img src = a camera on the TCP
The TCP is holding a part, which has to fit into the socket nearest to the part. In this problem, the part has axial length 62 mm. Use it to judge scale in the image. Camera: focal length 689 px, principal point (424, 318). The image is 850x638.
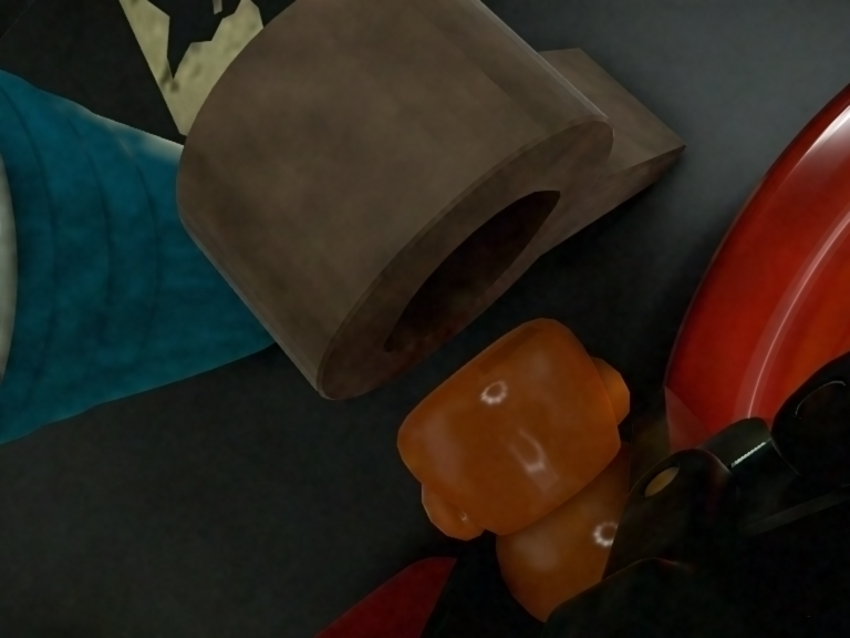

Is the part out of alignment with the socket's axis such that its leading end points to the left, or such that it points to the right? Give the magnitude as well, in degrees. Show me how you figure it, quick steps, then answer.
Leading end at (461, 367)
30 mm back along its center line: (574, 509)
If it were straight, that would be at (584, 504)
The difference has a component of 11.9 px to the left
At about 6.07 px/mm, that's 11.9 / 6.07 = 2.0 mm
Its tail end leans asin(2.0 / 30) = 4° that way, so its leading end points to the right
Answer: right, 4°
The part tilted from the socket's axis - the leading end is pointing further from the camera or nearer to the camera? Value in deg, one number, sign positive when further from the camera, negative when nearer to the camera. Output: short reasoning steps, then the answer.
If it were straight, the part would be seen about 81° from end-on
It's seen about 87° from end-on
Its tail end leans 87 - 81 = 6° further from the camera, so its leading end points nearer to the camera
Answer: -6
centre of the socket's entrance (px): (472, 273)
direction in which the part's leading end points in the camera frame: [-0.62, -0.77, 0.14]
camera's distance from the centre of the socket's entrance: 12.2 cm
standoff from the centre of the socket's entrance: 11.2 mm
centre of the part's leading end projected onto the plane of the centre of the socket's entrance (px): (419, 321)
